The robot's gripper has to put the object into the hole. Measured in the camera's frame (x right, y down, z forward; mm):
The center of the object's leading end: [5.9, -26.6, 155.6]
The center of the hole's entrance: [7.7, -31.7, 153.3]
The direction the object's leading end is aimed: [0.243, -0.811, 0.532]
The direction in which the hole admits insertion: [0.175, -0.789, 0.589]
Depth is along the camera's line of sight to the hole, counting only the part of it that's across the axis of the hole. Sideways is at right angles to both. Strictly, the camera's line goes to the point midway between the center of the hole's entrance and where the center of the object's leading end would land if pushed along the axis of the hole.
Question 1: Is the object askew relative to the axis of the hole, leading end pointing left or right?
right
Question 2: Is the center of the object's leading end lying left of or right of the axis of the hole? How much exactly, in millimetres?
left, 0.7 mm
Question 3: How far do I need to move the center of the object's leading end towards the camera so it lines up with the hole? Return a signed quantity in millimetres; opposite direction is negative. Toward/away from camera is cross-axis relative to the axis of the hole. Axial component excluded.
5.1
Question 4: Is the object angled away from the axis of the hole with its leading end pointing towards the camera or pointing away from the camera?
towards
